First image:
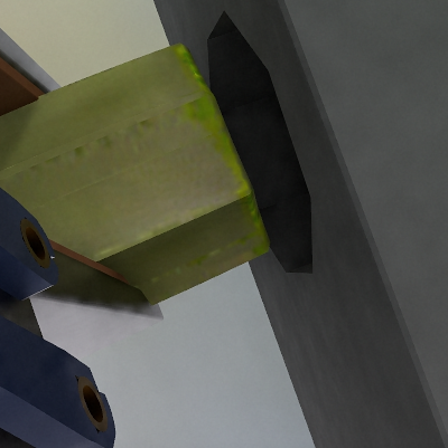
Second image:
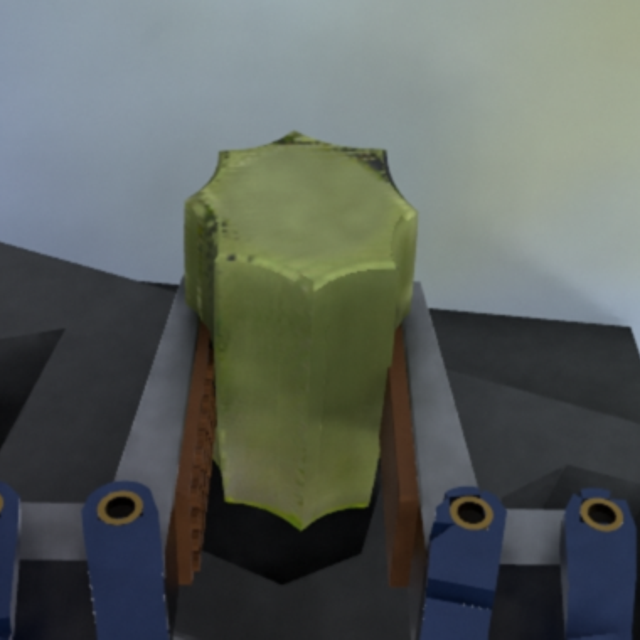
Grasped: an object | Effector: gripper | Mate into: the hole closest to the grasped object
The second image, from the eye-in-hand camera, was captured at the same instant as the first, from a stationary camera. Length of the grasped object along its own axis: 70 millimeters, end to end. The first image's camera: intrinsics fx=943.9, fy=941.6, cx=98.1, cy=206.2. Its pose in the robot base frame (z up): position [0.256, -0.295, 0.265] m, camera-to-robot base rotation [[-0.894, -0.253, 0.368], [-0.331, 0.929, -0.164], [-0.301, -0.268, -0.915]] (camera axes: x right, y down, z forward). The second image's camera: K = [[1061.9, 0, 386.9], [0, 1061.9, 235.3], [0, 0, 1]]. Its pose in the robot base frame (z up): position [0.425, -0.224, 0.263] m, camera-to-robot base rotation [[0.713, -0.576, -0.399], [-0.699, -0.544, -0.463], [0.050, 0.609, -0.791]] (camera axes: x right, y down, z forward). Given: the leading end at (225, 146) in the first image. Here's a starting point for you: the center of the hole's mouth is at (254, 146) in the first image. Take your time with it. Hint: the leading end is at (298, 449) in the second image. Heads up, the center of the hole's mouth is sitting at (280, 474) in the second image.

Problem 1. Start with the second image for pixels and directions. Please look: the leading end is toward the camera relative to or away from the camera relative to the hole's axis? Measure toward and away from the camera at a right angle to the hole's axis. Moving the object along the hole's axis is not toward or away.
away
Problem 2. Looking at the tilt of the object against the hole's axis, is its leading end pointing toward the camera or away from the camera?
toward
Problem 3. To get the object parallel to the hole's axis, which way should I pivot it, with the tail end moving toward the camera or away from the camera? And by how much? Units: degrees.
toward, 9°
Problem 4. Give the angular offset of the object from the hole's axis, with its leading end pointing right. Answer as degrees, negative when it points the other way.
1
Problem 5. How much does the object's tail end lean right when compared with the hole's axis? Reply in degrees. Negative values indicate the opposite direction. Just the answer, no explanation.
-1
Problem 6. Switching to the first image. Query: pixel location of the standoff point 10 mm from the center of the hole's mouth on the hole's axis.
(197, 165)
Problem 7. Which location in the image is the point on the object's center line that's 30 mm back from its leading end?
(64, 214)
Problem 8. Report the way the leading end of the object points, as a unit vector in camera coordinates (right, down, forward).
[0.92, -0.39, -0.07]
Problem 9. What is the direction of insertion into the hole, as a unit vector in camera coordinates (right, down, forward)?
[0.94, -0.32, 0.08]
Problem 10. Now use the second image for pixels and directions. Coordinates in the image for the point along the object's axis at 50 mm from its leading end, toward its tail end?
(305, 284)
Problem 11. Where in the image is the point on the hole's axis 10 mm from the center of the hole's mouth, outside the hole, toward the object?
(281, 454)
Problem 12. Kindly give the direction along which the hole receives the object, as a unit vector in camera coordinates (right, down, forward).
[-0.10, 0.60, 0.80]
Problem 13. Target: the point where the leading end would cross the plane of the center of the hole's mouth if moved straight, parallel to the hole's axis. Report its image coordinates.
(297, 456)
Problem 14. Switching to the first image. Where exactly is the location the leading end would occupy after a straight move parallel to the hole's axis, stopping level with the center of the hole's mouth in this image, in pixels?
(243, 140)
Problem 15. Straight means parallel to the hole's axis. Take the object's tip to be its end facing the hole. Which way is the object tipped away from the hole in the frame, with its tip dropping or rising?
rising
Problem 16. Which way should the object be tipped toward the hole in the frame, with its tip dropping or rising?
dropping
